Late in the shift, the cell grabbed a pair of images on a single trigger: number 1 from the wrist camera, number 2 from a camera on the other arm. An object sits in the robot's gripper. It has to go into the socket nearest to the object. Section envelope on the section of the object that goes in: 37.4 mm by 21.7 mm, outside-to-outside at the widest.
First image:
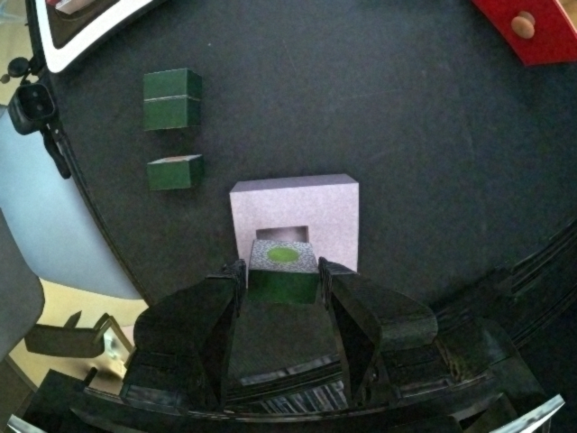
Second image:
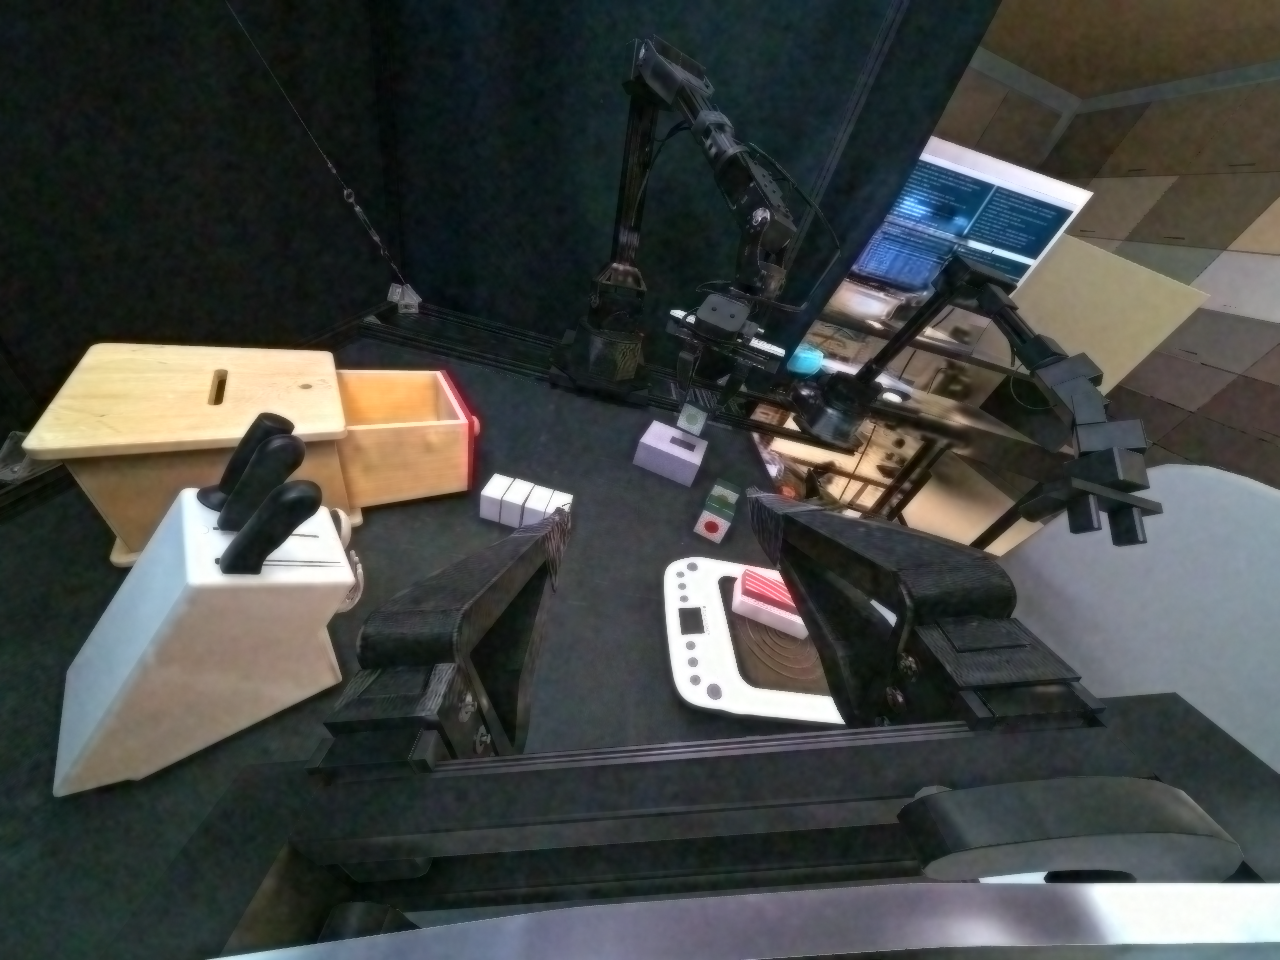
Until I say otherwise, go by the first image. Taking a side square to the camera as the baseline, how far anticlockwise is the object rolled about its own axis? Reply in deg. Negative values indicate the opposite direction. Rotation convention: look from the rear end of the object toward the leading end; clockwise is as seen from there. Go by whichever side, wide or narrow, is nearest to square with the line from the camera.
-6

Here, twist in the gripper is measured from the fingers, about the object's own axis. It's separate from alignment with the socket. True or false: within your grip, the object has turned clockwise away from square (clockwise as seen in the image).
True

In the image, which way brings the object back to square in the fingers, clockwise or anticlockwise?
anticlockwise

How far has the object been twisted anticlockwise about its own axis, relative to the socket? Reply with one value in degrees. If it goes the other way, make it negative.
-9

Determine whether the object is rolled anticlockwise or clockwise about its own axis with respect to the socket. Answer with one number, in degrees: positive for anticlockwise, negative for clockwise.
-9

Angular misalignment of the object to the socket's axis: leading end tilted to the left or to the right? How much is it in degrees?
0°

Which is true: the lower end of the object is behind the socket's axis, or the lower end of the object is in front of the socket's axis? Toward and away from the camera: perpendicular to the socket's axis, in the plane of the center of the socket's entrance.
in front

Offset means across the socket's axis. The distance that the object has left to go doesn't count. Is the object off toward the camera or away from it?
toward

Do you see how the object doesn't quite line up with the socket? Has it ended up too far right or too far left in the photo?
It's ended up too far left.

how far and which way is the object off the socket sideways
2 mm left
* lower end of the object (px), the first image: [281, 254]
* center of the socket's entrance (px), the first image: [283, 241]
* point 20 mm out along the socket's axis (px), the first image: [283, 253]
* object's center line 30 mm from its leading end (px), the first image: [281, 280]
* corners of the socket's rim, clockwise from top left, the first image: [255, 229], [308, 225], [309, 253], [259, 257]
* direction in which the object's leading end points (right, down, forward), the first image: [-0.04, -0.34, 0.94]
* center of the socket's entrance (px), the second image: [682, 443]
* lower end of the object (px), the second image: [689, 429]
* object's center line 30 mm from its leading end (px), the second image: [696, 411]
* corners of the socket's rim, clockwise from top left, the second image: [672, 435], [696, 445], [693, 452], [669, 442]
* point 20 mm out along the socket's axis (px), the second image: [687, 432]
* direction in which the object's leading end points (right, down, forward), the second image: [-0.28, 0.79, 0.55]
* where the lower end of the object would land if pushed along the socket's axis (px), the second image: [683, 445]
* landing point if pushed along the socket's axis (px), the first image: [280, 237]

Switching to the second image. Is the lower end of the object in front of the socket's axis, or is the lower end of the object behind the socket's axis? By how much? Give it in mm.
in front, 4 mm

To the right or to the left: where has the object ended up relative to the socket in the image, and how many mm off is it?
To the right, 1 mm

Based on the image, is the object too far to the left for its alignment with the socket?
No
